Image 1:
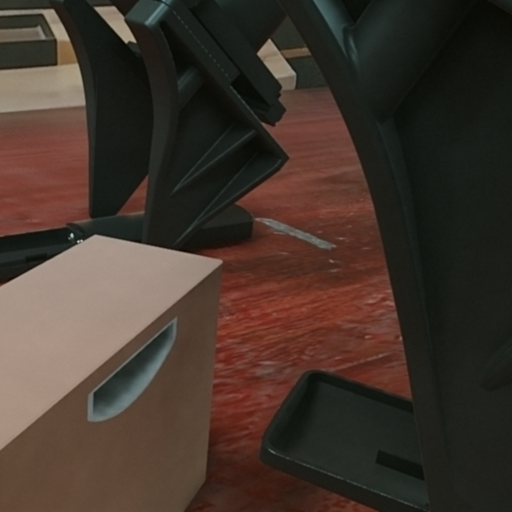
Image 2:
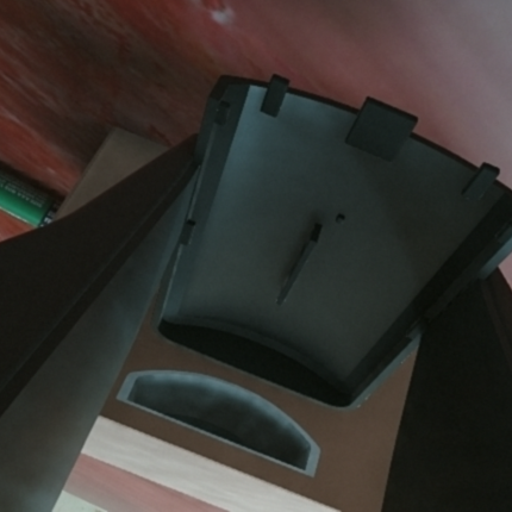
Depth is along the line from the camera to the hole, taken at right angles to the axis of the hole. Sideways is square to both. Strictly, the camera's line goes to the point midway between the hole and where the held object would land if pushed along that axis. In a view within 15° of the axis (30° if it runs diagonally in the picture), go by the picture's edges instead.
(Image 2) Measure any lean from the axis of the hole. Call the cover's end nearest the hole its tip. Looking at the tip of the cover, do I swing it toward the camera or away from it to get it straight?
Away
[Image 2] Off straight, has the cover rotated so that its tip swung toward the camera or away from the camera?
Toward the camera
